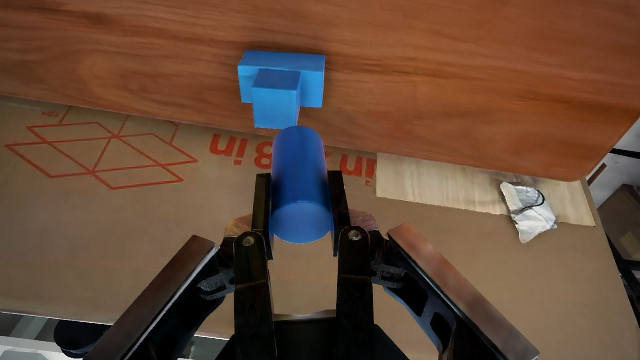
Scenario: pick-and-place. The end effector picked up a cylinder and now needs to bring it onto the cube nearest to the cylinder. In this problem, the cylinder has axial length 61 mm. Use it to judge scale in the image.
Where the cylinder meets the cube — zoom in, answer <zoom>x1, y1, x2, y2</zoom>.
<zoom>190, 40, 390, 240</zoom>
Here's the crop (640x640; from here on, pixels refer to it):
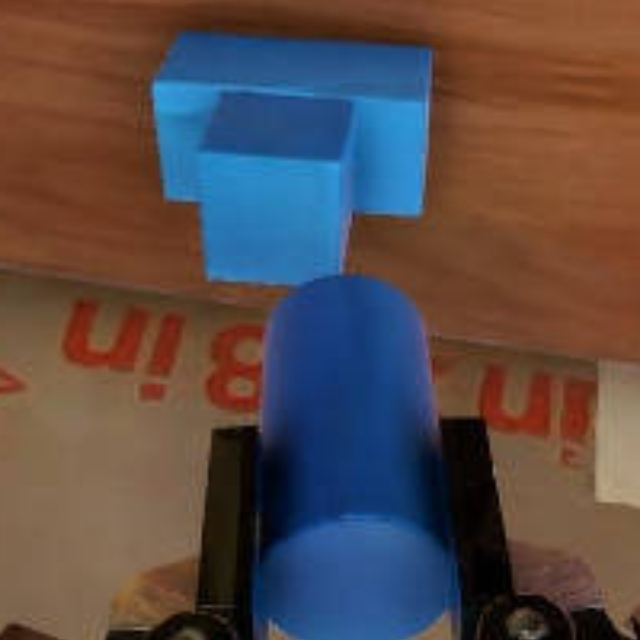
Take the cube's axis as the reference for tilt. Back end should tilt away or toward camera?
away
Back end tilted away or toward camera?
toward
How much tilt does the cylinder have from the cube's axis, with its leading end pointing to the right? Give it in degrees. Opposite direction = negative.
-7.0
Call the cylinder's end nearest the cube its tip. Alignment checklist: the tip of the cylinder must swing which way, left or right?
right
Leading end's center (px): [345, 340]
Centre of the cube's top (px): [269, 224]
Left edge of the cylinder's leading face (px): [265, 326]
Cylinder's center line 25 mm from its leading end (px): [349, 427]
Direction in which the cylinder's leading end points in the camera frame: [-0.07, -0.66, 0.75]
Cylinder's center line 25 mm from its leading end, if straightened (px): [329, 429]
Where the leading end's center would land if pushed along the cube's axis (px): [362, 242]
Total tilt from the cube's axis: 7.5°
